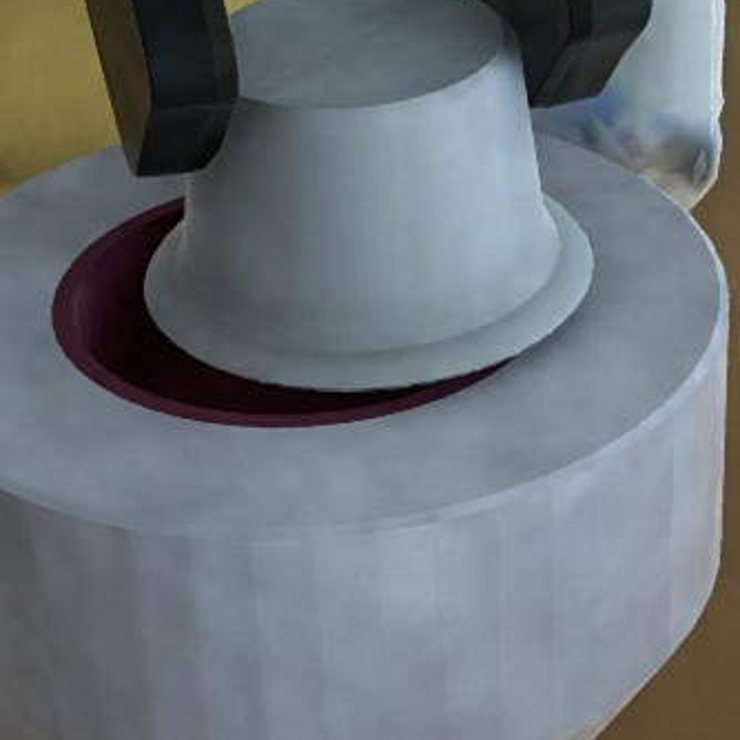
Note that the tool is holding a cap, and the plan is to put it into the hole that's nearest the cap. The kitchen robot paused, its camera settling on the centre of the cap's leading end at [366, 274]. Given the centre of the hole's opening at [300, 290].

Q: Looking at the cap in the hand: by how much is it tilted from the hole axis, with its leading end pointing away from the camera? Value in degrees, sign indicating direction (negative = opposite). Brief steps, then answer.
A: Leading end at [366, 274]
20 mm back along its center line: [351, 66]
If it were straight, that would be at [354, 65]
The difference has a component of 0.5 px towards the camera
At about 5.1 px/mm, that's 0.5 / 5.1 = 0.1 mm
Its rear end leans asin(0.1 / 20) = 0° that way
=> 0
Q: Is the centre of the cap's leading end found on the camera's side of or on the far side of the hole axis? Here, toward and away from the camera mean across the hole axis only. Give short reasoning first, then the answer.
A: Leading end at [366, 274], hole at [300, 290]
Gap along the axis ≈ 0.8 mm
Pushed straight in, it lands at [367, 281]
Its miss has a component of 4.1 px away from the camera
Scale that way ≈ 5.69 px/mm
Offset = 4.1 / 5.69 = 0.7 mm
=> far side
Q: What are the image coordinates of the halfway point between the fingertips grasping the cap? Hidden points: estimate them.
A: [386, 100]
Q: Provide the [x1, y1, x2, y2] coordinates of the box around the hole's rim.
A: [73, 183, 531, 414]
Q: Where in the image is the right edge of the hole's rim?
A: [532, 274]
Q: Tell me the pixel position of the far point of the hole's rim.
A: [296, 184]
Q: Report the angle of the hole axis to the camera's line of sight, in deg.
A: 60°
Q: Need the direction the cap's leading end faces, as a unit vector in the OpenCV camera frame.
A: [0.11, 0.84, 0.53]
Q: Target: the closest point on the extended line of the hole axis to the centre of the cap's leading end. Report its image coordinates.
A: [300, 282]
